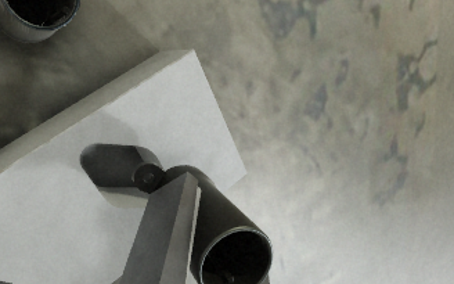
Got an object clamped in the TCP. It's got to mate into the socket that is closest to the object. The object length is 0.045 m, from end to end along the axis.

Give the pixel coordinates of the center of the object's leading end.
(180,195)

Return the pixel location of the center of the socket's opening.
(131,177)

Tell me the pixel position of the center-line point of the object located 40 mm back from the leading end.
(228,255)

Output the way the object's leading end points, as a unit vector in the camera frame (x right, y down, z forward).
[-0.31, -0.28, 0.91]

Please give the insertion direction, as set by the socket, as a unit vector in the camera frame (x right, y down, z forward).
[-0.48, -0.23, 0.85]

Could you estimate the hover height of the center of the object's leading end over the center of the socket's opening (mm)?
18.2 mm

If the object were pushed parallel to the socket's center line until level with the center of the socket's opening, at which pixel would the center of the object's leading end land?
(159,181)

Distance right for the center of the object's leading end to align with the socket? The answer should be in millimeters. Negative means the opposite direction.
-12.3

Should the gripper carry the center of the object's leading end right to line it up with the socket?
no

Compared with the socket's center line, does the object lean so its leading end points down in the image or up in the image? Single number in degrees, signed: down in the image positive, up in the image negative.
-1.9

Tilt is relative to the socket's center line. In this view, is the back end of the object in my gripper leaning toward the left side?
Yes

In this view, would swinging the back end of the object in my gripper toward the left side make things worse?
Yes

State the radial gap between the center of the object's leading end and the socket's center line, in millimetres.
12.8 mm
